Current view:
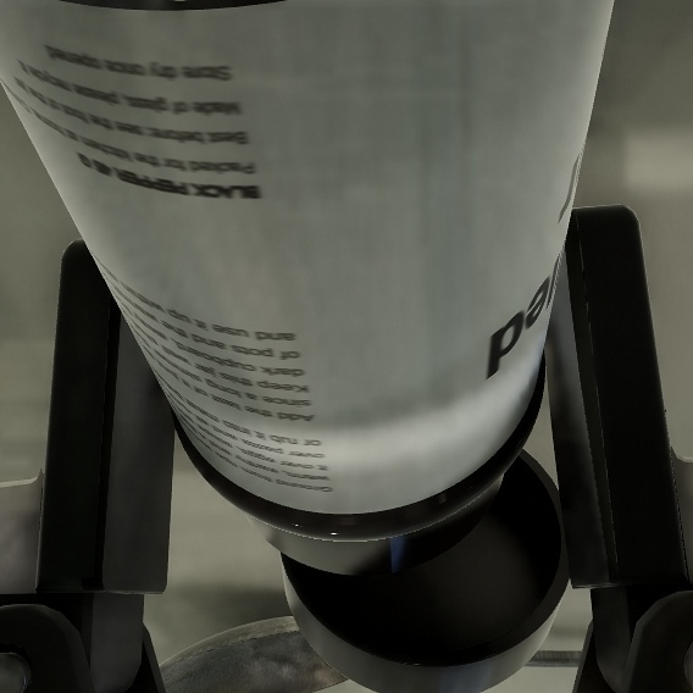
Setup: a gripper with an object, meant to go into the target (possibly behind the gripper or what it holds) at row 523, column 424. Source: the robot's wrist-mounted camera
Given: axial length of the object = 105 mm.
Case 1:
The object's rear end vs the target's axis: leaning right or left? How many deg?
left, 4°
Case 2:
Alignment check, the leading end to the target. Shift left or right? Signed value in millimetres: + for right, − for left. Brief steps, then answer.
Leading end at (364, 439), target at (424, 523)
Gap along the axis ≈ 15.8 mm
Pushed straight in, it lands at (363, 501)
Its miss has a component of 62.6 px left
Scale that way ≈ 6.58 px/mm
Offset = 62.6 / 6.58 = 9.5 mm
=> 9.5
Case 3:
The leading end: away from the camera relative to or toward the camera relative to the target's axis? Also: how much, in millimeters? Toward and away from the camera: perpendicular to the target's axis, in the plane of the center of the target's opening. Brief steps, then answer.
Leading end at (364, 439), target at (424, 523)
Gap along the axis ≈ 15.8 mm
Pushed straight in, it lands at (363, 501)
Its miss has a component of 16.5 px away from the camera
Scale that way ≈ 5.55 px/mm
Offset = 16.5 / 5.55 = 3.0 mm
=> away, 3.0 mm
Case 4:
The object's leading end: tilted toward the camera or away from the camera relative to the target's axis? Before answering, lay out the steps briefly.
If it were straight, the object would be seen about 38° from end-on
It's seen about 28° from end-on
Its rear end leans 38 - 28 = 10° toward the camera, so its leading end points away from the camera
=> away
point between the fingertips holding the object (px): (345, 236)
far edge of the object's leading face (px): (372, 324)
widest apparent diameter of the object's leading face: 282 px
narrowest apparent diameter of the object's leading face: 249 px
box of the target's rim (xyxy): [294, 418, 561, 649]
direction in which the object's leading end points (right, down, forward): [0.11, 0.51, 0.85]
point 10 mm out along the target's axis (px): (429, 485)
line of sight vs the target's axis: 32°
